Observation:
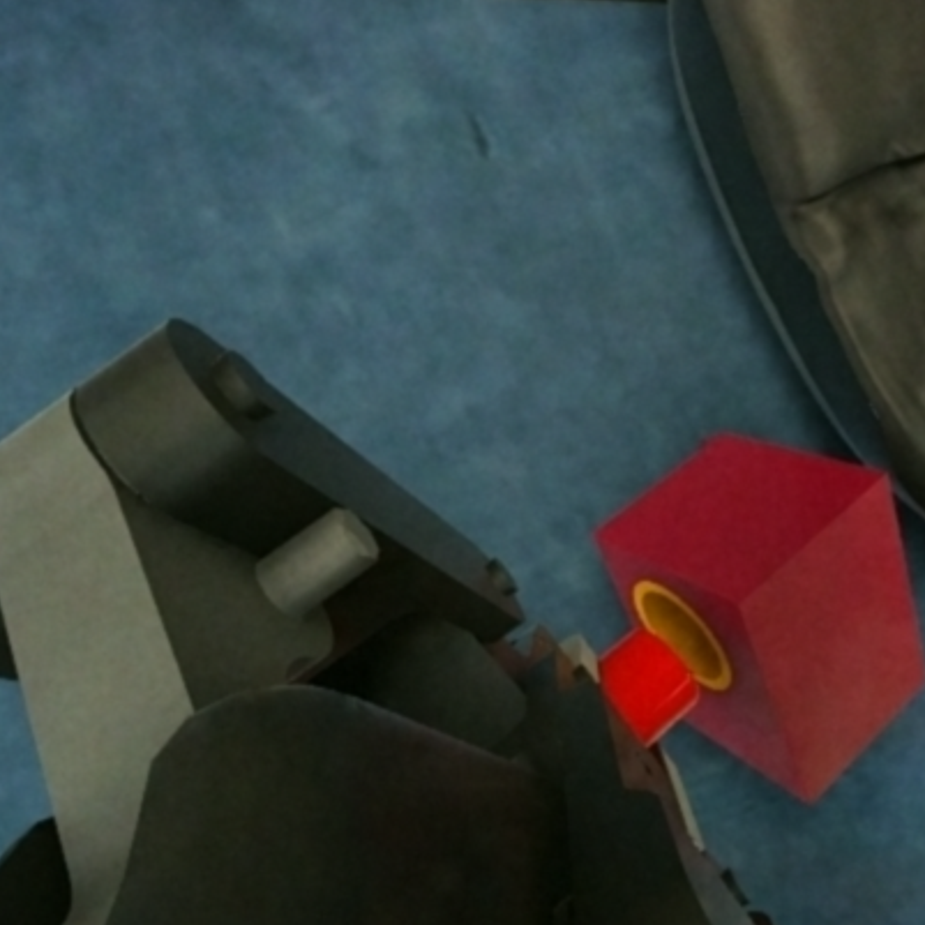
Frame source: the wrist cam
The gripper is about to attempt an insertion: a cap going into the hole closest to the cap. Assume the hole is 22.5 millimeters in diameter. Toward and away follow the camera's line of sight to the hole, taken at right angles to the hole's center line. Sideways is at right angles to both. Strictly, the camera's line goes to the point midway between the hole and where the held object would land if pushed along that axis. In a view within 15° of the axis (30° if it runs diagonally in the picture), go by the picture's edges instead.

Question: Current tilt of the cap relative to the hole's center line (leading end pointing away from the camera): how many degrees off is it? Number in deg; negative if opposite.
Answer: -1
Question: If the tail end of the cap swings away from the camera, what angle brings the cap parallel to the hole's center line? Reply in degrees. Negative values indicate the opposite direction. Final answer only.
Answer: -1
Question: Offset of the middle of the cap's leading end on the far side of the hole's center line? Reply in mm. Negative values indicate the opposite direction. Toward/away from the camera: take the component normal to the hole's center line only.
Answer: -10
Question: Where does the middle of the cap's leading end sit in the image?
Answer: (666, 663)
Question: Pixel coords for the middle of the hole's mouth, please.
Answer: (680, 635)
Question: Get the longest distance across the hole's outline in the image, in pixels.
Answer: 113 px
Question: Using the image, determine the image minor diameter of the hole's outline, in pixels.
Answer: 40 px
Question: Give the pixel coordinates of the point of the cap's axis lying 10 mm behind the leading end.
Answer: (627, 698)
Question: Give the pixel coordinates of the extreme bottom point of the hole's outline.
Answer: (718, 678)
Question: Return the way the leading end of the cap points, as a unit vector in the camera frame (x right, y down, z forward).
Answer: [0.75, -0.57, 0.34]
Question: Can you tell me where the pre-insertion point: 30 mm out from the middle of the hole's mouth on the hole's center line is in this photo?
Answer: (569, 732)
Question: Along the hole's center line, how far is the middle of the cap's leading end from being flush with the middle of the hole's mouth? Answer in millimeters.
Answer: 10 mm
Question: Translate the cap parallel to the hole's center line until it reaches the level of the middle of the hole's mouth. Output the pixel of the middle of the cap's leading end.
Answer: (702, 631)
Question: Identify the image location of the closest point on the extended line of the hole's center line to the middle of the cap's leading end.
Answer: (646, 665)
